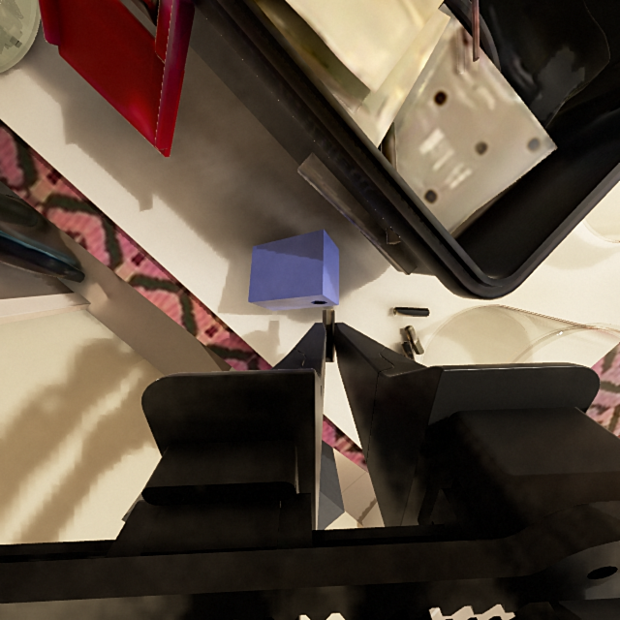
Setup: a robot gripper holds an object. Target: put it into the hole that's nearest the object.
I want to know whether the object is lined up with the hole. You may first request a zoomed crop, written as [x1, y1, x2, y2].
[280, 290, 380, 390]
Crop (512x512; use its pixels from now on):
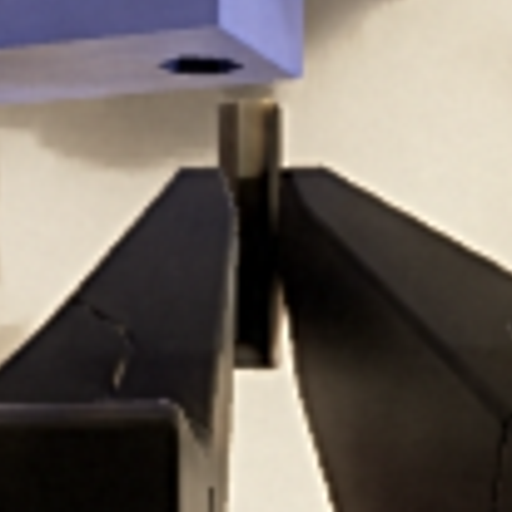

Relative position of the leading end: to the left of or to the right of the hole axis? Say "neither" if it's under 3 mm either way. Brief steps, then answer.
Leading end at (250, 102), hole at (200, 66)
Gap along the axis ≈ 2.6 mm
Pushed straight in, it lands at (250, 76)
Its miss has a component of 49.9 px to the right
Scale that way ≈ 10.24 px/mm
Offset = 49.9 / 10.24 = 4.9 mm
Answer: right

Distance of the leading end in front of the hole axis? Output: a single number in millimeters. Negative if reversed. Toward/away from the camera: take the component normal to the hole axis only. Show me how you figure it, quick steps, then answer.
Leading end at (250, 102), hole at (200, 66)
Gap along the axis ≈ 2.6 mm
Pushed straight in, it lands at (250, 76)
Its miss has a component of 10.0 px away from the viewer
Scale that way ≈ 2.44 px/mm
Offset = 10.0 / 2.44 = 4.1 mm
Answer: -4.1

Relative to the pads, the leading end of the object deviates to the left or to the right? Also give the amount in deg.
right, 2°

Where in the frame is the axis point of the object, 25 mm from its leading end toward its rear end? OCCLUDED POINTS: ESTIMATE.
(249, 358)

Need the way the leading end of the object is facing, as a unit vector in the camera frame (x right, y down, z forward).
[0.02, -0.98, 0.18]

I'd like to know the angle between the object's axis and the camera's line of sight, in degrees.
79°

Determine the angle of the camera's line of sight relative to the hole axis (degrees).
76°

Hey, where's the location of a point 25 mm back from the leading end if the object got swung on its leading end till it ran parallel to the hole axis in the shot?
(247, 358)
